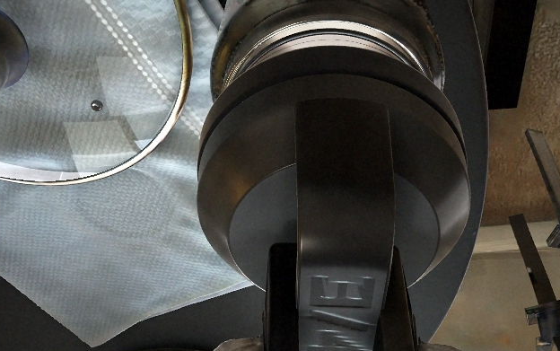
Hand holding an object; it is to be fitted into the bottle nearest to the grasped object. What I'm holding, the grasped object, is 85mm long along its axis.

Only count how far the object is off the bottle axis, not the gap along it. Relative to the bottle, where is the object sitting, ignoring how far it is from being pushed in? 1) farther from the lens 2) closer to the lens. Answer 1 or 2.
2
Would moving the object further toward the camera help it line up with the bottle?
No
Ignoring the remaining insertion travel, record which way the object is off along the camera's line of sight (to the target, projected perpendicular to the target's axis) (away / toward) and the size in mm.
Toward, 3.2 mm
